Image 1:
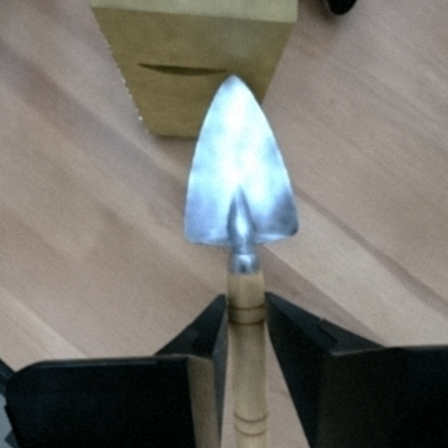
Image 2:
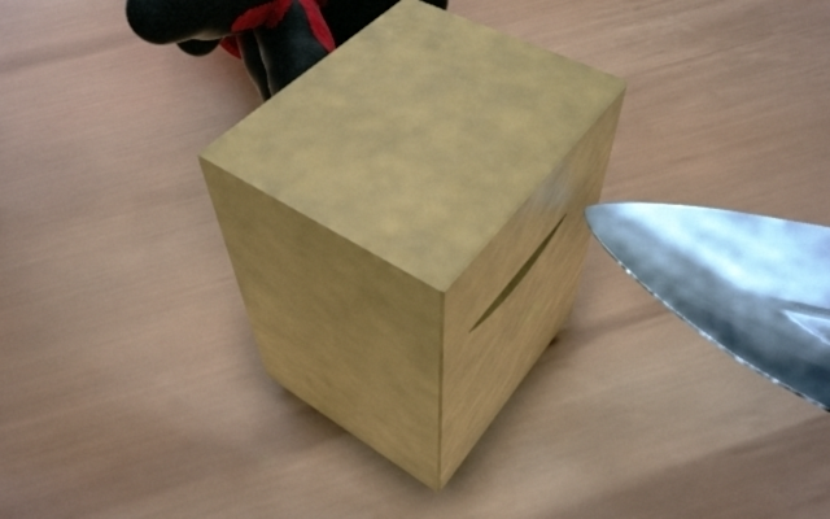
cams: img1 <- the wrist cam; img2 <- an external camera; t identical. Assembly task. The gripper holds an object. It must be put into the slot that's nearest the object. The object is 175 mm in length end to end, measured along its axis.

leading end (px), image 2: x=584, y=209
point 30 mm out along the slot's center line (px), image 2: x=650, y=344
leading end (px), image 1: x=232, y=75
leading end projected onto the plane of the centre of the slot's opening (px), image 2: x=571, y=204
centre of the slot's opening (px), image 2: x=519, y=276
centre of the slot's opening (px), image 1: x=183, y=71

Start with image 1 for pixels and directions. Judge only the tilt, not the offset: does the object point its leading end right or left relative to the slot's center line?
left

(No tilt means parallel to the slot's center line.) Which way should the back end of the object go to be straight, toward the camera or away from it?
Toward the camera, by 5°.

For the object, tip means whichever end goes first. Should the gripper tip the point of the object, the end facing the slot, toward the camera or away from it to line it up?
Away from it
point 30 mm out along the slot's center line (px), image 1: x=181, y=137
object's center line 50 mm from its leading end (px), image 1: x=238, y=191

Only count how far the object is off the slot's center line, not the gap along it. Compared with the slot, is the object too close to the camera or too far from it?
Too close

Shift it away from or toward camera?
Away
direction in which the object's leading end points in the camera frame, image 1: [-0.06, -1.00, -0.07]
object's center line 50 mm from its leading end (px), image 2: x=808, y=313
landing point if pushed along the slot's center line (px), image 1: x=232, y=68

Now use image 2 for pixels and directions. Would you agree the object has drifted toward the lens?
No

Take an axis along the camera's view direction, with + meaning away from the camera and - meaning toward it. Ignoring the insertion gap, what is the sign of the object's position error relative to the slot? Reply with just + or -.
+
